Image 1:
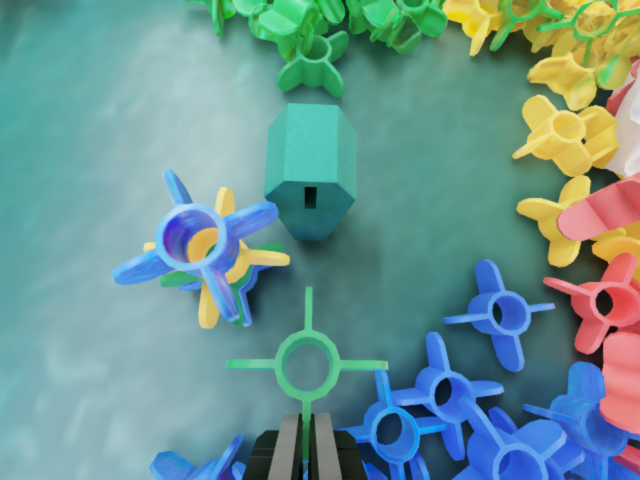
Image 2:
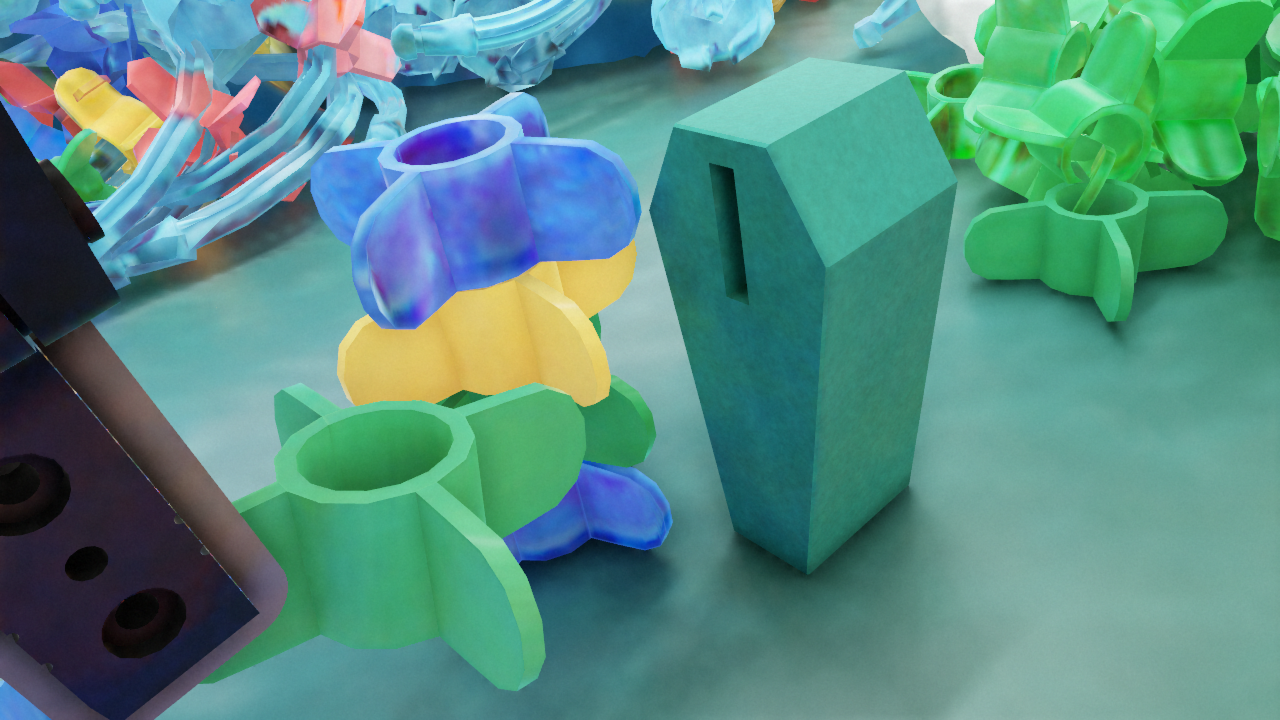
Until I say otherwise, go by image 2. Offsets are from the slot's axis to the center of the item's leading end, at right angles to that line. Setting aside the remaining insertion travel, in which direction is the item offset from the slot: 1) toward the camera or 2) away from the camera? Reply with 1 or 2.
2
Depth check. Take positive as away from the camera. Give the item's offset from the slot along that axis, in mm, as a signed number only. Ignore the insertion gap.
+8.2
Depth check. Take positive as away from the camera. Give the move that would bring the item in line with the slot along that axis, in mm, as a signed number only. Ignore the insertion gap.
-8.2
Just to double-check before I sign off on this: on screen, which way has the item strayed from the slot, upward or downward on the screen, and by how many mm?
Downward, 11.5 mm
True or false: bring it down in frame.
False
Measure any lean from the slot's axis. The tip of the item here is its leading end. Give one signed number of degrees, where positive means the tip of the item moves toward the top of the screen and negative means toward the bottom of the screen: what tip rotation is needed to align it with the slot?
8
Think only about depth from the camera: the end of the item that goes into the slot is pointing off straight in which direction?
Away from the camera
